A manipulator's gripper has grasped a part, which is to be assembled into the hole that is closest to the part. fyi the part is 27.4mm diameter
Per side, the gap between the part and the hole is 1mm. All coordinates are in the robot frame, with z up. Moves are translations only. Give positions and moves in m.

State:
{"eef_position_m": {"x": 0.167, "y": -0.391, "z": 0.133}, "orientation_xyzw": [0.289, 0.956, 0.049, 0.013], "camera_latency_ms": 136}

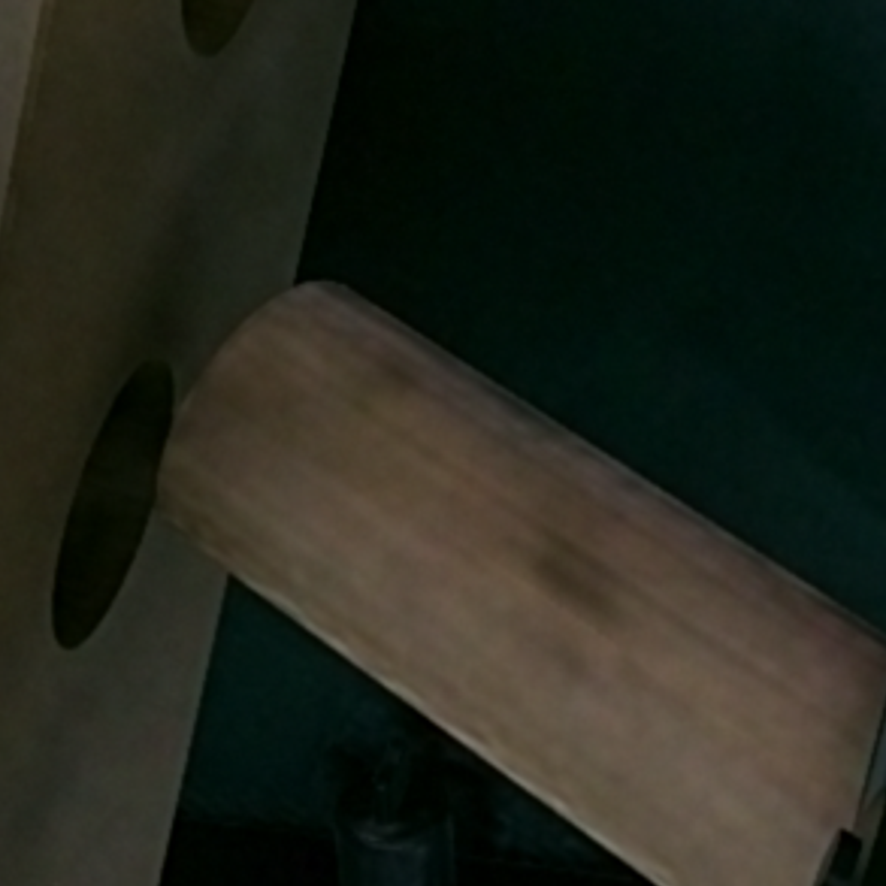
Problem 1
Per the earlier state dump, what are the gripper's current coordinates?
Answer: {"x": 0.167, "y": -0.391, "z": 0.133}
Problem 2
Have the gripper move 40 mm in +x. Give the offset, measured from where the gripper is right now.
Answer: {"x": 0.040, "y": 0.000, "z": 0.000}
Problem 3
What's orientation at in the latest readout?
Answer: [0.289, 0.956, 0.049, 0.013]
